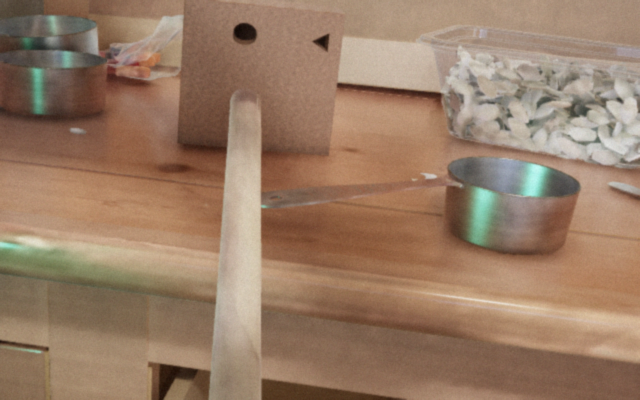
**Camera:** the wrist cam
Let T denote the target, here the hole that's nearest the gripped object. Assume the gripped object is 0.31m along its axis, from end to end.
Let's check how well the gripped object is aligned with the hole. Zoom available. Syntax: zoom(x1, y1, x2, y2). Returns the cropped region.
zoom(170, 0, 320, 150)
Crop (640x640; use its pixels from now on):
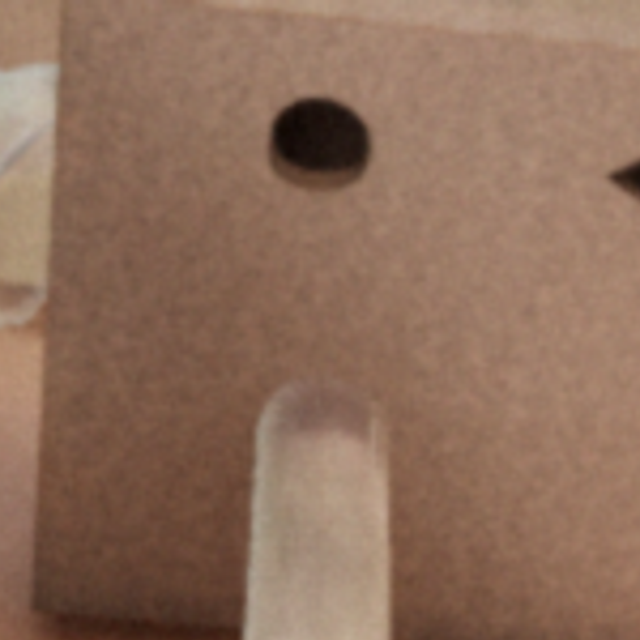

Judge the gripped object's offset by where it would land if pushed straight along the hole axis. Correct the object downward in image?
No

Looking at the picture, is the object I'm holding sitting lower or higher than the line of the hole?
lower

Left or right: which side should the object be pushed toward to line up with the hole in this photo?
left

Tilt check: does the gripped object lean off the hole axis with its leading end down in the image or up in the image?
Up
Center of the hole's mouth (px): (318,147)
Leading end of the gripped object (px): (322,419)
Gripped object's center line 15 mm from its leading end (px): (319,502)
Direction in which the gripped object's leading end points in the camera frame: [-0.06, -0.59, 0.81]

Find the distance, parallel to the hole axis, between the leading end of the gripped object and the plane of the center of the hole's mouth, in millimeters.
Hard to tell from nearly end-on: probably 130 to 176 mm. A look from the side would settle it.
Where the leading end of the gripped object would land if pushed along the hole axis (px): (340,182)
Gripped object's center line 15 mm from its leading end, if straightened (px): (319,455)
